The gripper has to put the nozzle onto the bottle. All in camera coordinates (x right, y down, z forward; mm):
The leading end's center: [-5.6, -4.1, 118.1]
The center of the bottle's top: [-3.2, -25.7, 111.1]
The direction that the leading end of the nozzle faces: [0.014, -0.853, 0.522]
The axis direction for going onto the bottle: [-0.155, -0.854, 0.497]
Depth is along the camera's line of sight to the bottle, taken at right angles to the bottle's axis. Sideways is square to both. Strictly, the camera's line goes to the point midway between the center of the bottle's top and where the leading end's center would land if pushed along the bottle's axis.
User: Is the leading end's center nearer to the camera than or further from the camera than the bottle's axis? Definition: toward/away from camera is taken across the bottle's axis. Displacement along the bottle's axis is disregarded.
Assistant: further

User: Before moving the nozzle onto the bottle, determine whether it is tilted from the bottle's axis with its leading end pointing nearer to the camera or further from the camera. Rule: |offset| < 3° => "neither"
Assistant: neither

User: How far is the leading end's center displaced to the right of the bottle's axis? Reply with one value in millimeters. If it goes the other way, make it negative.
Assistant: -5.9

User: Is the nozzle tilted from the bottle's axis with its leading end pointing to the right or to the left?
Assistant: right
